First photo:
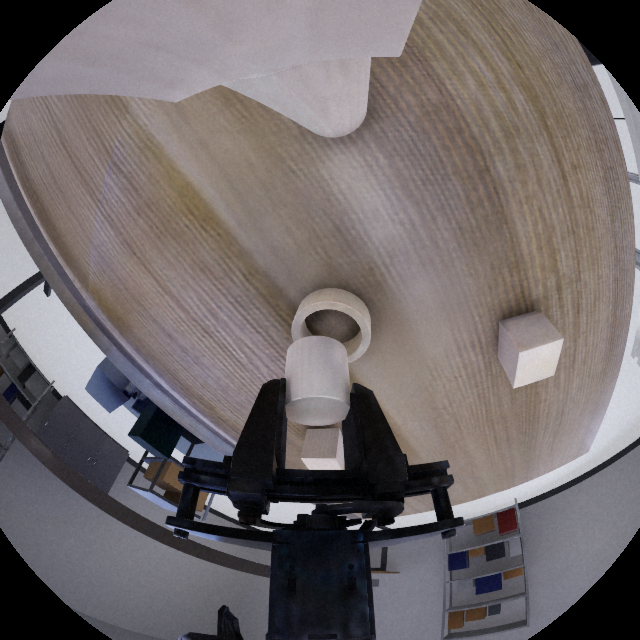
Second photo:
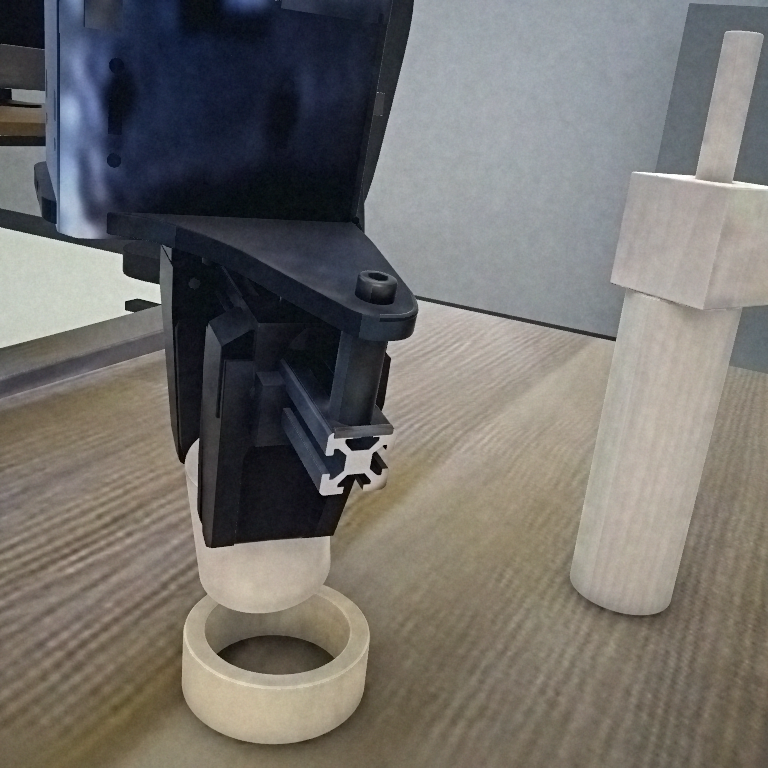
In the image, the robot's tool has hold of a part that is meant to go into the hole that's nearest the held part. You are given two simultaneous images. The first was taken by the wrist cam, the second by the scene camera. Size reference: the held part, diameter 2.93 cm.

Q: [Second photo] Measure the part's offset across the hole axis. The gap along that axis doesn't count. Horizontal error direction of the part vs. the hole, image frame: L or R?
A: L
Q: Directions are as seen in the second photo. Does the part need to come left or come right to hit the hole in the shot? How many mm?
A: Right, 4 mm
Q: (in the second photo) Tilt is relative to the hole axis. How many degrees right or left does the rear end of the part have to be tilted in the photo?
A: 6° right.
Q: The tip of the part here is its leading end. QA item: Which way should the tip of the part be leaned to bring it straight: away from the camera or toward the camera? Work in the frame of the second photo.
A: The tip should be leaned 12° toward the camera.
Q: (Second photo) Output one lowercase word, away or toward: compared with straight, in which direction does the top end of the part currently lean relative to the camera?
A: toward
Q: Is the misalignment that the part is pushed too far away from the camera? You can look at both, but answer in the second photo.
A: Yes
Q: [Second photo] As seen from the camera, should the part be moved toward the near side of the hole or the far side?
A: near
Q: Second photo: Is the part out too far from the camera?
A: Yes
